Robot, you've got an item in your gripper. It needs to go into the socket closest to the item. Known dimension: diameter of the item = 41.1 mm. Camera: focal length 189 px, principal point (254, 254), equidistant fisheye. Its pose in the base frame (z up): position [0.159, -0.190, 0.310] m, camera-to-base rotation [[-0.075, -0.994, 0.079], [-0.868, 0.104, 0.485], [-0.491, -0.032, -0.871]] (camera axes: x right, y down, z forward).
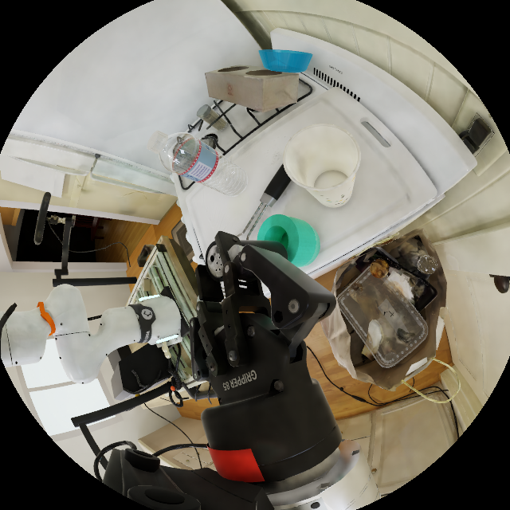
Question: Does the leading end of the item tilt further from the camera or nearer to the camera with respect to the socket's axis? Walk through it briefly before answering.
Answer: Leading end at (274, 256)
50 mm back along its center line: (248, 258)
If it were straight, that would be at (243, 257)
The difference has a component of 4.1 px nearer to the camera
At about 0.61 px/mm, that's 4.1 / 0.61 = 6.7 mm
Its tail end leans asin(6.7 / 50) = 8° that way, so its leading end points further from the camera
So: Further

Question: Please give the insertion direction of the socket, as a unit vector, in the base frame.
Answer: [0.00, -0.30, -0.95]

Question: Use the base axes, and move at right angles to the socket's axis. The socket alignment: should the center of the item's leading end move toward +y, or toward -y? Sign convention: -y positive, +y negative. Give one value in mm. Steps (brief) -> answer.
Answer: Move toward the bottom of the picture ≈ -19.4 mm, along [-0.99, 0.15, -0.05]
Move further from the camera ≈ 4.2 mm, along [0.15, 0.94, -0.30]
y: -19.4 × 0.15 + 4.2 × 0.94 = 1.0 mm
So: -1.0

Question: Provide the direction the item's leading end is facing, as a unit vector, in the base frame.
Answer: [0.05, -0.18, -0.98]

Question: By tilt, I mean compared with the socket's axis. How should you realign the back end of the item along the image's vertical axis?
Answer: Tilt it up

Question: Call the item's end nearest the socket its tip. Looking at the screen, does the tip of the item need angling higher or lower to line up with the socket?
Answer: Lower

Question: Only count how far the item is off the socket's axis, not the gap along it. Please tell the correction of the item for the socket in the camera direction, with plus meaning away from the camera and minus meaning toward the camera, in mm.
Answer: +4.2 mm

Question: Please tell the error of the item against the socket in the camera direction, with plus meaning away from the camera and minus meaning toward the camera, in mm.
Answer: -4.2 mm
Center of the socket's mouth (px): (275, 241)
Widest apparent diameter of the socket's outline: 32 px
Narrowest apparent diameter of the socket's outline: 24 px
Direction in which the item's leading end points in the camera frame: [0.63, -0.04, 0.77]
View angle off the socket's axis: 41 degrees
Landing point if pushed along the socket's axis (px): (277, 256)
